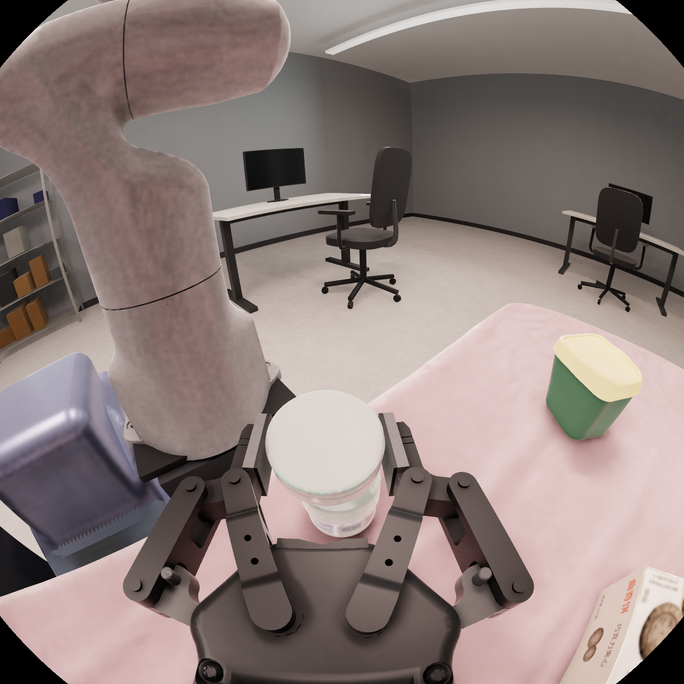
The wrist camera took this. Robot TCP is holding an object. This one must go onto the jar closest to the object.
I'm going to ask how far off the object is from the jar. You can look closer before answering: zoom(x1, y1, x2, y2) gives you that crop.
zoom(240, 370, 430, 560)
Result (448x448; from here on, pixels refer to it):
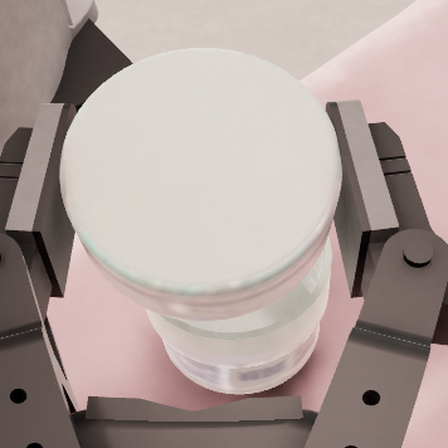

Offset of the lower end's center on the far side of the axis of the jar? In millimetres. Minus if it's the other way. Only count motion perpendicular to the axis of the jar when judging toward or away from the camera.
-7

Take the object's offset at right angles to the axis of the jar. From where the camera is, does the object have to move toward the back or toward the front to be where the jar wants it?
back

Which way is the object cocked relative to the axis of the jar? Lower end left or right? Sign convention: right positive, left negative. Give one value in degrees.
-1

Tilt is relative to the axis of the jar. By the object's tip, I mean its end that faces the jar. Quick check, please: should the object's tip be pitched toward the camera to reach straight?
Yes

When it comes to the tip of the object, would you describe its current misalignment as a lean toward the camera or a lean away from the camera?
Away

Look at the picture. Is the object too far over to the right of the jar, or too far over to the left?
left

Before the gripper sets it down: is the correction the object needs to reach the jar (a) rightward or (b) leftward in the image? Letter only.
a

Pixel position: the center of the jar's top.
[231, 252]

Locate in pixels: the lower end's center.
[203, 200]

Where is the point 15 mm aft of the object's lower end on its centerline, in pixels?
[200, 168]

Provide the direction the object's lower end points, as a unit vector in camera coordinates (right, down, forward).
[0.00, 0.72, 0.69]

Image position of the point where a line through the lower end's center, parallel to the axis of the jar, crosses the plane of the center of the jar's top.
[214, 276]
